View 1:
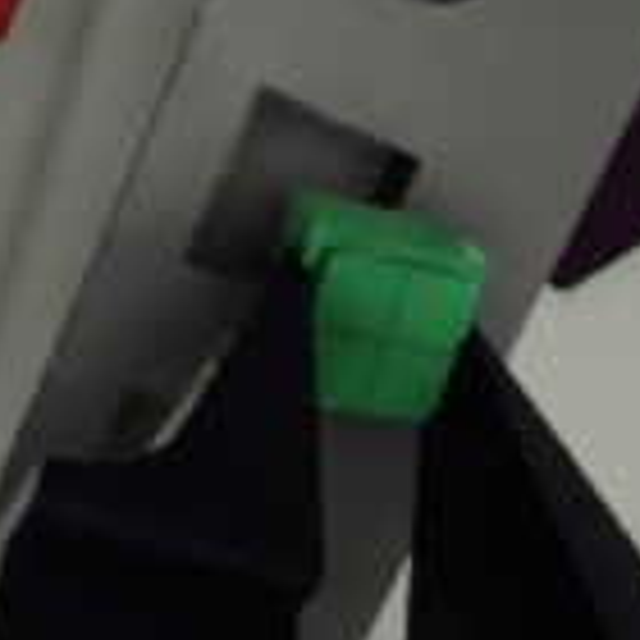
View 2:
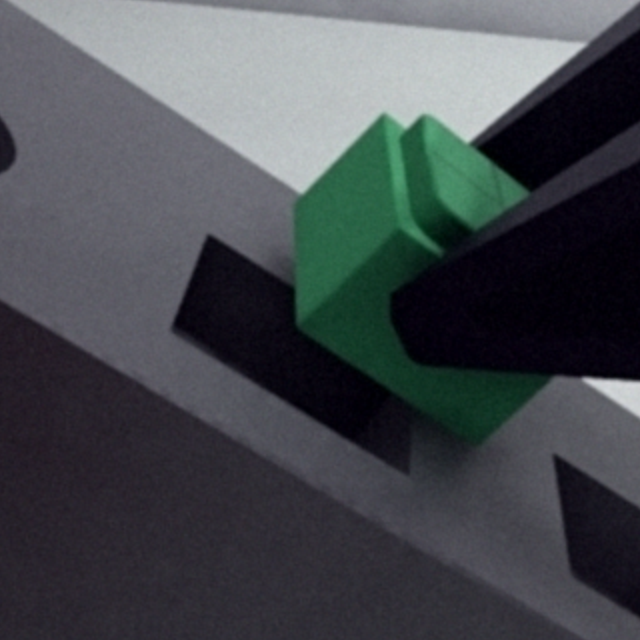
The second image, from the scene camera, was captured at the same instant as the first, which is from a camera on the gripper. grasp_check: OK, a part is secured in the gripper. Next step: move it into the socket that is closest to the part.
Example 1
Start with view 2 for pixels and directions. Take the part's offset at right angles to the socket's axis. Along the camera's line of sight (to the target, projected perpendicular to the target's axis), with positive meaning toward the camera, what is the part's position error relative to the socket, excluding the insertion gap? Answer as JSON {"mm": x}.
{"mm": -15.2}
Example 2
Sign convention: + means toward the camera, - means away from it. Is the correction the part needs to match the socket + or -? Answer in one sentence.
The correction is +.
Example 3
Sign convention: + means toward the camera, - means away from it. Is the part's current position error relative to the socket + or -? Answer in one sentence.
The error is -.
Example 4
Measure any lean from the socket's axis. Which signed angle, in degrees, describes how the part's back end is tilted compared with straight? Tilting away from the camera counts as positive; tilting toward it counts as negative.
-3.4°
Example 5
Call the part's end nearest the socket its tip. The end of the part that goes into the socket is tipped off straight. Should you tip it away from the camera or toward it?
toward
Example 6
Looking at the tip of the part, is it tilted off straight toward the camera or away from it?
Away
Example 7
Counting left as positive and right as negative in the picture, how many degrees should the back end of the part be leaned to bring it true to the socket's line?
7.9°
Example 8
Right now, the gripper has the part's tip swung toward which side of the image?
Left
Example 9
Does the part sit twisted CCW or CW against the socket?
It sits twisted 11.0° CCW.
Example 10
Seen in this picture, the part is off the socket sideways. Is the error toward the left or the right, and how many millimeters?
Toward the right, 6.4 mm
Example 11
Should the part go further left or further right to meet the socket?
left
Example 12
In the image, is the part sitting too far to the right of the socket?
Yes
